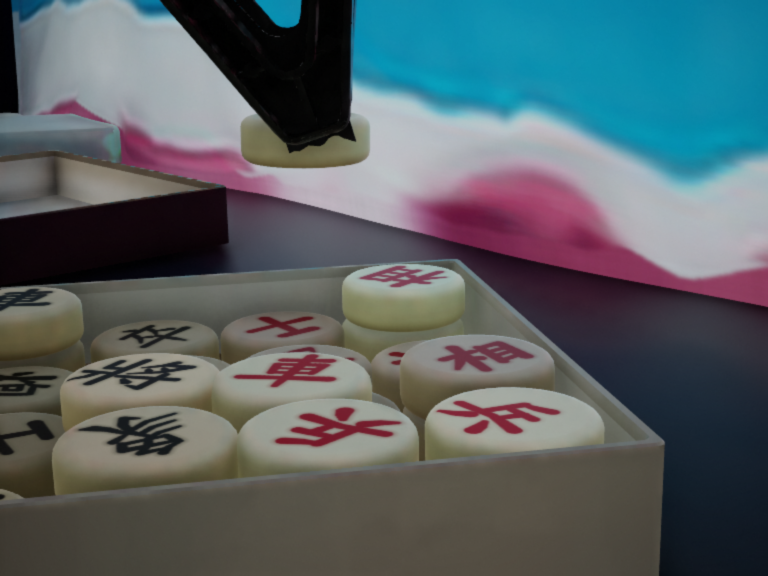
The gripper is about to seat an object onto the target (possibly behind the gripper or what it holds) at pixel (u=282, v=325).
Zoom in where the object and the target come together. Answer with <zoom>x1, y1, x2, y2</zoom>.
<zoom>140, 120, 470, 450</zoom>
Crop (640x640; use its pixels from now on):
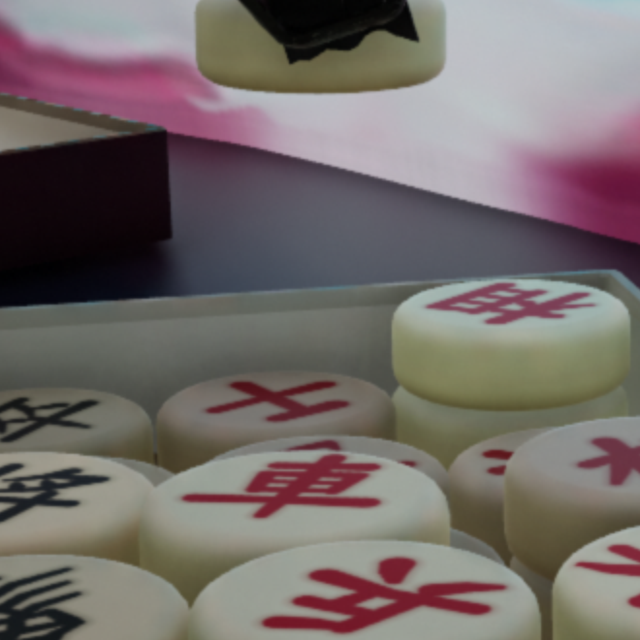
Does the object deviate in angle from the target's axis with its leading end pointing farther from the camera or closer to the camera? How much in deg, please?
0°
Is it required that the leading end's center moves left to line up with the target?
Yes
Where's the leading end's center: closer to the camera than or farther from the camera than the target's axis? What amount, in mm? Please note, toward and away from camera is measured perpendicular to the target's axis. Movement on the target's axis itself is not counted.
Closer, 0.6 mm
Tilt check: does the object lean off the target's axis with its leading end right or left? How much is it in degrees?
Left, 1°
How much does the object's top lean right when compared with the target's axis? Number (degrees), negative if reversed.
1
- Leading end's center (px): [321, 78]
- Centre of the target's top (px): [276, 399]
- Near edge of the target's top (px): [275, 433]
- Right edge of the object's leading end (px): [445, 76]
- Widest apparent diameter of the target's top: 234 px
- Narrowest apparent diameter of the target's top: 65 px
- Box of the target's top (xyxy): [158, 367, 392, 433]
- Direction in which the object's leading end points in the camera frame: [0.00, 0.97, 0.25]
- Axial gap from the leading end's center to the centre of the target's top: 35.6 mm
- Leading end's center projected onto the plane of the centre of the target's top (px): [332, 398]
